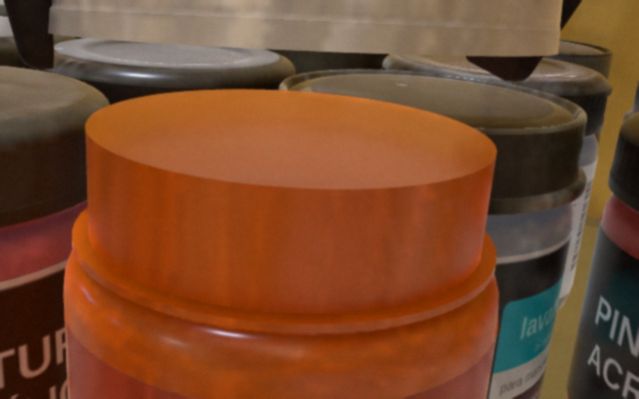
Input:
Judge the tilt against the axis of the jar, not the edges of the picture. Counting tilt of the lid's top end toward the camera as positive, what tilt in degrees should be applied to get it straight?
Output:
4.8°
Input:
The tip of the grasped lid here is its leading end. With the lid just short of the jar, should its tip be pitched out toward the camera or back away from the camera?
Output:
Back away from the camera
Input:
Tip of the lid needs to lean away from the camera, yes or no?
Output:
Yes
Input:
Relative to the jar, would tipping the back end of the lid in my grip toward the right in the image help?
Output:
Yes
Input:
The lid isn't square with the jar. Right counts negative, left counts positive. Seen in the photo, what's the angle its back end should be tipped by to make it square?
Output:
-1.5°
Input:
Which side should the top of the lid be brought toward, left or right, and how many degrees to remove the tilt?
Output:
Right, 1.5°
